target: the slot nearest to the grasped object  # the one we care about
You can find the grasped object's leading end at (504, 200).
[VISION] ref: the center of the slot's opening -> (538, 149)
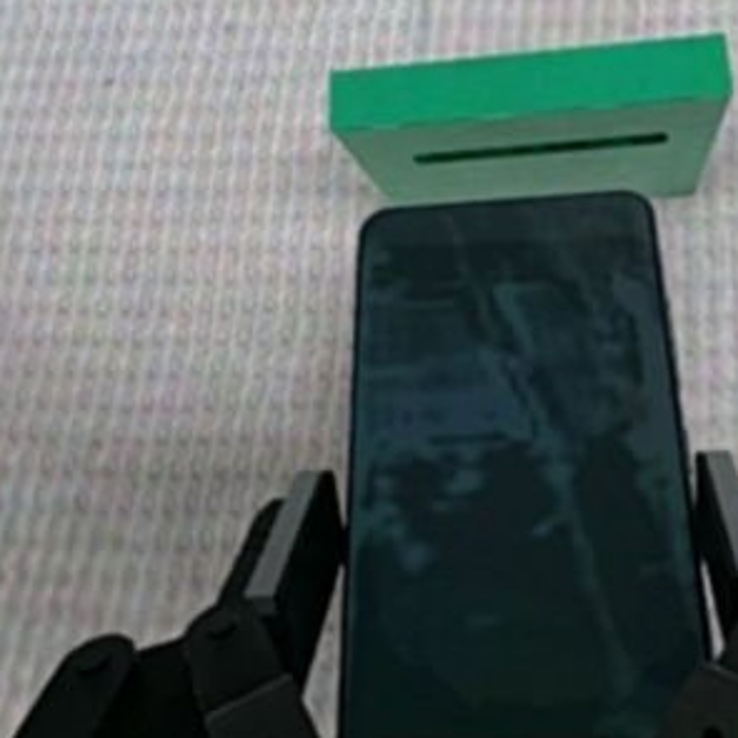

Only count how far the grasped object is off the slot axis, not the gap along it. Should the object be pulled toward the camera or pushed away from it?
pushed

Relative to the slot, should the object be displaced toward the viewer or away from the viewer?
Away from the viewer

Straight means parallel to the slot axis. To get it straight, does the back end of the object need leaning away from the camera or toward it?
Away from the camera

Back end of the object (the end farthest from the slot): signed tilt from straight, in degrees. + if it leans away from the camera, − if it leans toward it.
-10°

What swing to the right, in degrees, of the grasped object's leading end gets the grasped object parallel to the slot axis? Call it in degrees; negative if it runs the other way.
-1

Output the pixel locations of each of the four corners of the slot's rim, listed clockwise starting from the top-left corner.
(409, 155), (668, 132), (666, 143), (415, 165)

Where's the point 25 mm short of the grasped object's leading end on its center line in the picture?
(508, 293)

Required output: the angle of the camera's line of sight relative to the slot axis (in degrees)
70°

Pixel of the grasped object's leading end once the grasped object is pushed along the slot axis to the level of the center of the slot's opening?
(499, 110)

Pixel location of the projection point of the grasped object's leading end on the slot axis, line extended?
(544, 229)
